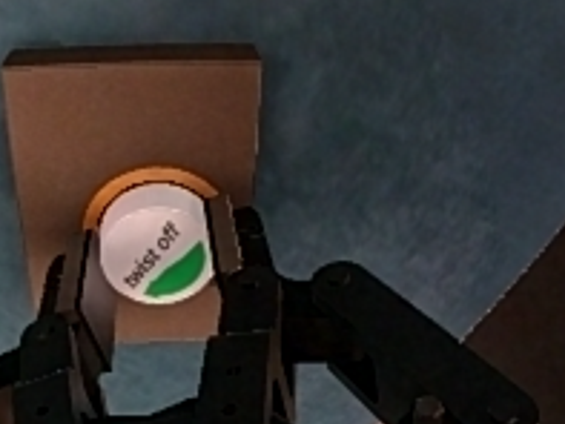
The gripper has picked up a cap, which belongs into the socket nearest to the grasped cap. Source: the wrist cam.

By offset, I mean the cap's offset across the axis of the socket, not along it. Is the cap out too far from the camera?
No
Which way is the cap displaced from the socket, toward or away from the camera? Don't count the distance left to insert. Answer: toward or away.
toward
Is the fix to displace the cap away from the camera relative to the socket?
Yes
